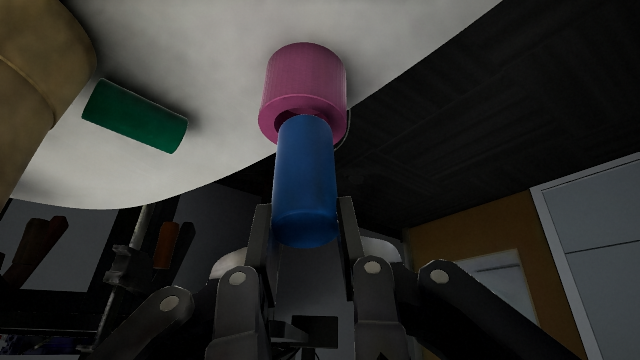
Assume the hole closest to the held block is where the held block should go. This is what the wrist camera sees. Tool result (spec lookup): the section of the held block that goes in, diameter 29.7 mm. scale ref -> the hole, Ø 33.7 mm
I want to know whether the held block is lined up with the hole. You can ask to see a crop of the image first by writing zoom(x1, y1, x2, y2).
zoom(230, 30, 470, 270)
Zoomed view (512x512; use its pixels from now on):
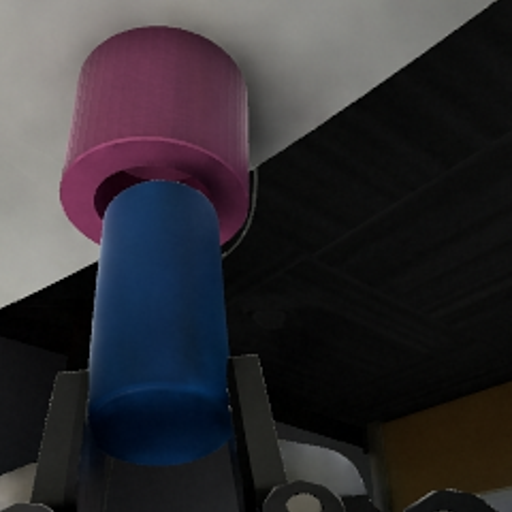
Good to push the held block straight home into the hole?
No. Tilt the held block's back end 3° left and 13° away from the camera, pivoting on its leading end. Move the held block 2.1 mm left and 10.1 mm away from the camera. Then slide it straight in.
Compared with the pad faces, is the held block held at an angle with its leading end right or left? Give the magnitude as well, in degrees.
right, 3°
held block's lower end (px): (161, 225)
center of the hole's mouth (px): (154, 207)
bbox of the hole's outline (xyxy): [93, 166, 214, 242]
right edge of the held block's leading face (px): (218, 227)
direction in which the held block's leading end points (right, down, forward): [-0.04, -0.75, 0.66]
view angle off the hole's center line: 51°
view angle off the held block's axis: 40°
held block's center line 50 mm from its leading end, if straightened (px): (148, 409)
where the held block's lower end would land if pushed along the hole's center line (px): (163, 183)
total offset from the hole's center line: 10.3 mm
